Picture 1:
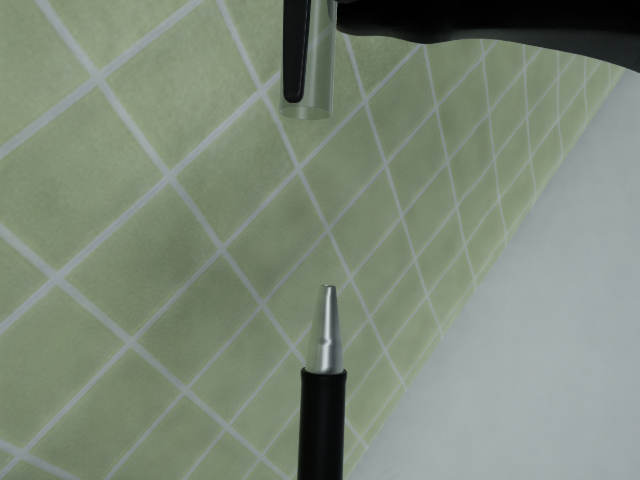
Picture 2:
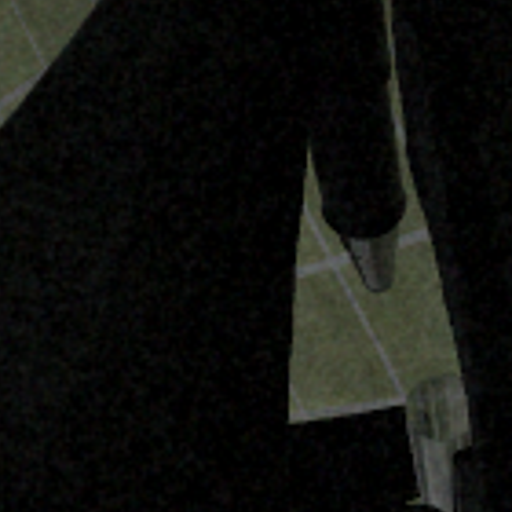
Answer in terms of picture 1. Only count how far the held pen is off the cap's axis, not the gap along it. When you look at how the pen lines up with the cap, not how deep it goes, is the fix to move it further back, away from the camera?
No

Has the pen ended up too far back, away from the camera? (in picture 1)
Yes

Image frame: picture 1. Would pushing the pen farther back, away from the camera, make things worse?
Yes

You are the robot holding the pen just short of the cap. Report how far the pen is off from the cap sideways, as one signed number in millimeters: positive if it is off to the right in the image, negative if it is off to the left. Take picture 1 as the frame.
+5.4 mm

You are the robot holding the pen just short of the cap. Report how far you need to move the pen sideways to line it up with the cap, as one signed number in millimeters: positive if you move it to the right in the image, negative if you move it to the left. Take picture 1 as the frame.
-5.4 mm

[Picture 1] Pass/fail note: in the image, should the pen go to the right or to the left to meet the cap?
To the left
